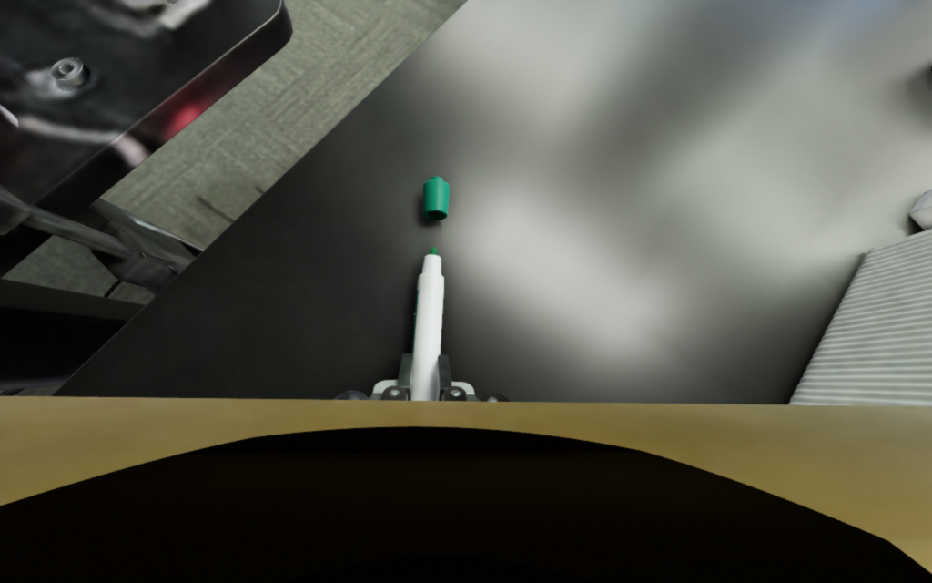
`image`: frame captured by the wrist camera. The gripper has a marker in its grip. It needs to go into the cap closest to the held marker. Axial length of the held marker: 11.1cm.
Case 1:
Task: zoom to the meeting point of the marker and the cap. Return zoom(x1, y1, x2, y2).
zoom(360, 180, 490, 310)
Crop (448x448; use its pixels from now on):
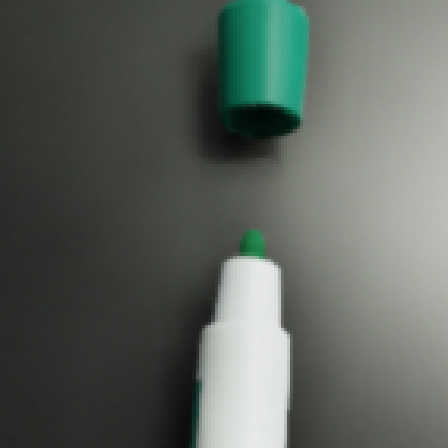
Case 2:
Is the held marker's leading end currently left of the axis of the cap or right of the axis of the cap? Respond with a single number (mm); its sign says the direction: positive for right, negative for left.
-0.2
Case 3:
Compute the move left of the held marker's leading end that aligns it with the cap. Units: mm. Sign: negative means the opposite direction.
-0.2
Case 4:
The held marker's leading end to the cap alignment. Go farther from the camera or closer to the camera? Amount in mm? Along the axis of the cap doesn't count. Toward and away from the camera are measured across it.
Farther, 0.2 mm
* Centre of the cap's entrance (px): (260, 121)
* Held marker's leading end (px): (253, 232)
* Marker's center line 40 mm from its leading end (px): (239, 429)
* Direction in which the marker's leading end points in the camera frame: [0.04, -0.97, 0.23]
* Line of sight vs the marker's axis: 69 degrees
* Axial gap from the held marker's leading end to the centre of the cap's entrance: 23.9 mm
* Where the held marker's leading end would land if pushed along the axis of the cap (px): (259, 121)
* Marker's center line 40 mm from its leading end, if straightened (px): (242, 430)
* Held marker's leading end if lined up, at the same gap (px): (254, 232)
